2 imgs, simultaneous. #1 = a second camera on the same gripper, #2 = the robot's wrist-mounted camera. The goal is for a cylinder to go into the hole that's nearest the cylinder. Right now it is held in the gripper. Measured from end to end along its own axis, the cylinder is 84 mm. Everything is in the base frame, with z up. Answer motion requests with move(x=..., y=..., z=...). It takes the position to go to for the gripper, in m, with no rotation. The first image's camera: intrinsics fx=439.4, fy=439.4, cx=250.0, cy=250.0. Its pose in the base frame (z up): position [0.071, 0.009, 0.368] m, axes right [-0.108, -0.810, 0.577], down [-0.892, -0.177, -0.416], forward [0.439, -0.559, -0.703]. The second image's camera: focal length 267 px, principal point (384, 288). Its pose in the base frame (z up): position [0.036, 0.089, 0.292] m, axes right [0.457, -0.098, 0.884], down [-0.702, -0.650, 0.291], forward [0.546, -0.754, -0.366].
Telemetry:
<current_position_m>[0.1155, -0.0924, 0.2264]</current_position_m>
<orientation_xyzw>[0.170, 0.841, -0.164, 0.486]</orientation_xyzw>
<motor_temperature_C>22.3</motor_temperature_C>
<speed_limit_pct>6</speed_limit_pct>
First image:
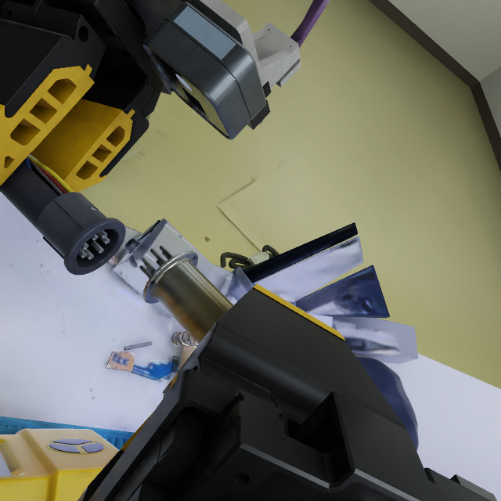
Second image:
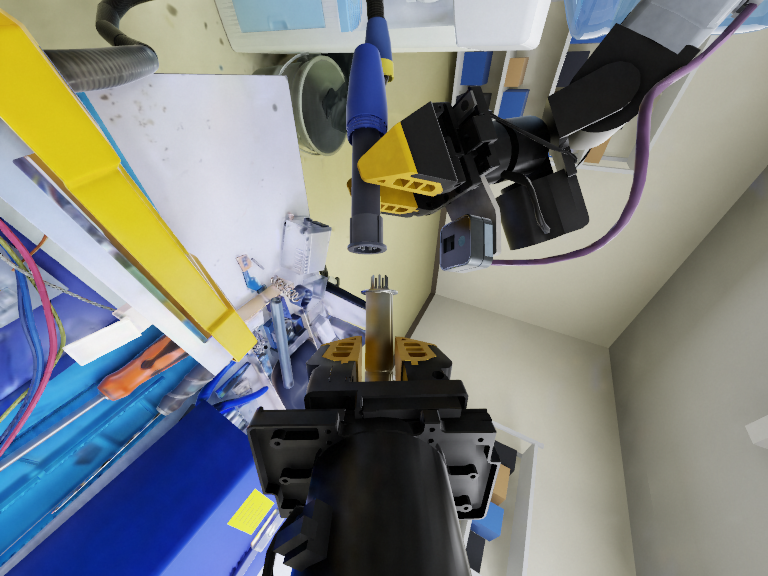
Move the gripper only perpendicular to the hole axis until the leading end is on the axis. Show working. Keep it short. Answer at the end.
Now at [0.1155, -0.0924, 0.2264]
Move by [-0.0089, 0.0090, -0.0047]
x: 0.1155 - 0.0089 = 0.1066
y: -0.0924 + 0.0090 = -0.0834
z: 0.2264 - 0.0047 = 0.2217
Final answer: move(x=0.1066, y=-0.0834, z=0.2217)
